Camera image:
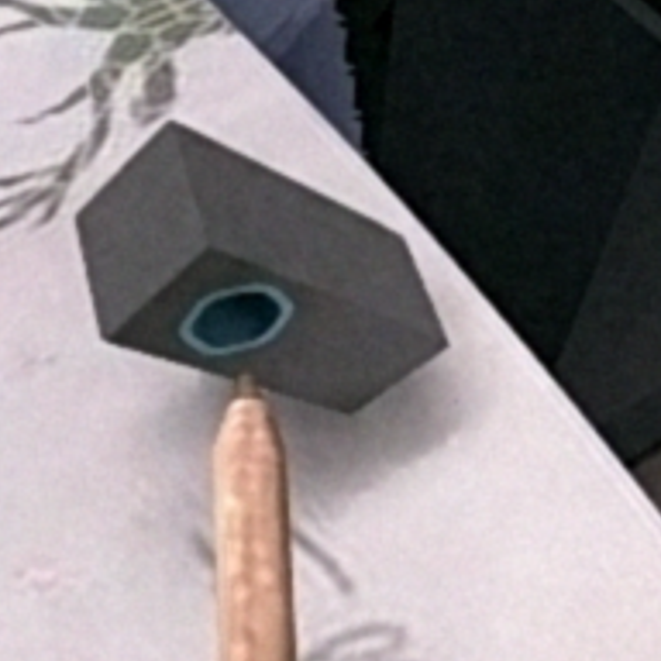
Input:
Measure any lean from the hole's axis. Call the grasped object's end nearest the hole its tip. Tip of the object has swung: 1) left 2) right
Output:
2

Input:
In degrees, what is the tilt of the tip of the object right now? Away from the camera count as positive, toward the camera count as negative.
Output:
-6°

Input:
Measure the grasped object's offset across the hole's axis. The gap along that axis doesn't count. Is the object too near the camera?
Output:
Yes

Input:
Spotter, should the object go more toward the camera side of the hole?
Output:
No

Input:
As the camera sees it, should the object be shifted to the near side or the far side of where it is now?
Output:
the far side

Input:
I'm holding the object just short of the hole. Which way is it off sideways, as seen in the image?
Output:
Left.

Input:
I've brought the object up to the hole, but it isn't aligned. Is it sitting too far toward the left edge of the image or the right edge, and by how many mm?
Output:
The left edge, 1.3 mm

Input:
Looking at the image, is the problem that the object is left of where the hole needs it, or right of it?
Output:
It's left of it.
